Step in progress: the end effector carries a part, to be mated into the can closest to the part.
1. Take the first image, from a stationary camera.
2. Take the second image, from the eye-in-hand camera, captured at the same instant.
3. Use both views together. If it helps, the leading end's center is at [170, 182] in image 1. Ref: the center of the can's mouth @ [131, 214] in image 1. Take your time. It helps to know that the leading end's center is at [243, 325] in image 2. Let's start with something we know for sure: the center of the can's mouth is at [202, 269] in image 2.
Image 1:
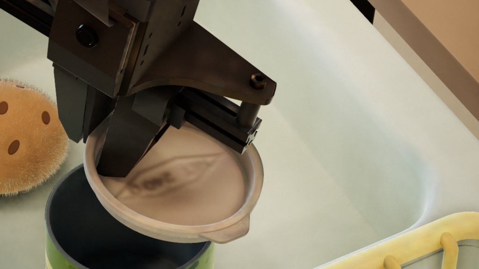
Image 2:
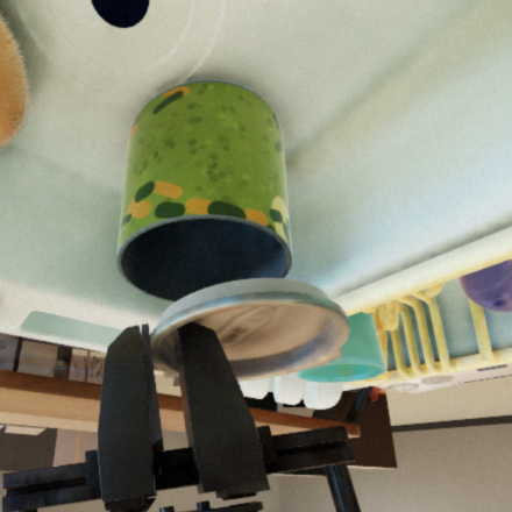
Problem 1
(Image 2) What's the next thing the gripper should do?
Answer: Swing the part's back end 5.6° left and 4.7° away from the camera, pivoting on its leading end. Shift the part 14.0 mm left and 1.1 mm away from the camera. Then guide it straight in.
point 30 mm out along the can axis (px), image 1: [134, 158]
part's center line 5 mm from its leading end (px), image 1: [173, 172]
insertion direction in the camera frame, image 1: [-0.07, 0.70, 0.72]
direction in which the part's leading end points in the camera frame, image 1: [-0.19, 0.71, 0.68]
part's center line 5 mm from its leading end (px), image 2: [245, 338]
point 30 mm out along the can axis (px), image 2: [202, 347]
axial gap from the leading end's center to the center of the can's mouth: 22.7 mm
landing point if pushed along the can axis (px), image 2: [241, 266]
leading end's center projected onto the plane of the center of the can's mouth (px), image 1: [168, 224]
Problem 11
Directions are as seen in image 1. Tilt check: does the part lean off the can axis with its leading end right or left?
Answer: left
